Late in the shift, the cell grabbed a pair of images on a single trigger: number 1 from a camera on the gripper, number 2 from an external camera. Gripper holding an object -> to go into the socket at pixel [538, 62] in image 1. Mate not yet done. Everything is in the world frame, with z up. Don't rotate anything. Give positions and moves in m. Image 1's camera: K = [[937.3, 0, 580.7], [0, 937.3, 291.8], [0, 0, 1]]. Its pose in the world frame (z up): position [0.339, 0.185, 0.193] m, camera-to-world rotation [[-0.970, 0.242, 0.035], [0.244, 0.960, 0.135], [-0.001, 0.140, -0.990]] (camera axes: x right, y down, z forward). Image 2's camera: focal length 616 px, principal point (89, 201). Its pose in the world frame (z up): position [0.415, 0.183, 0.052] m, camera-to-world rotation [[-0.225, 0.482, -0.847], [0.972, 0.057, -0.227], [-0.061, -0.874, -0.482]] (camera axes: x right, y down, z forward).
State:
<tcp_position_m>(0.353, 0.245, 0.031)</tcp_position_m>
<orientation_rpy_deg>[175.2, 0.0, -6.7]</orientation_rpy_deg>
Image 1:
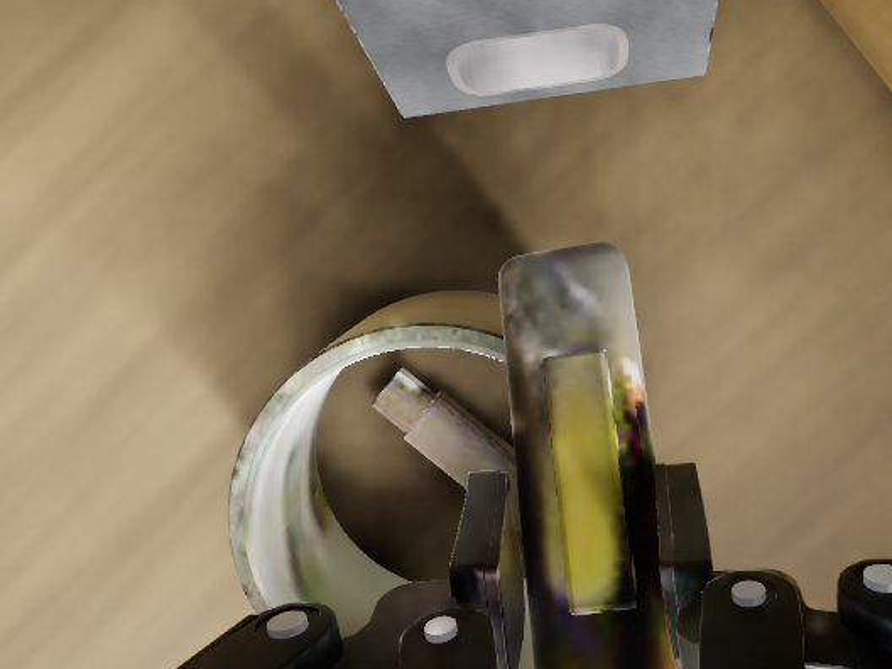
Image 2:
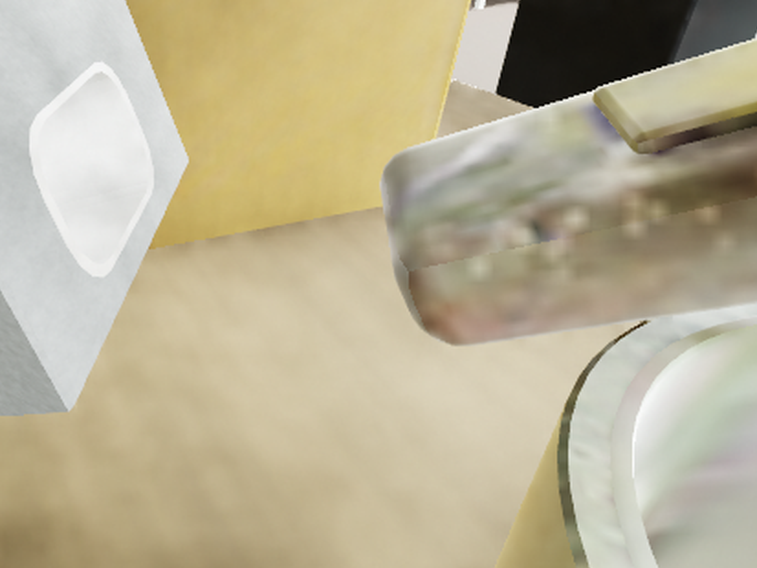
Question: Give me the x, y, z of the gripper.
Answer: (0.353, 0.245, 0.031)
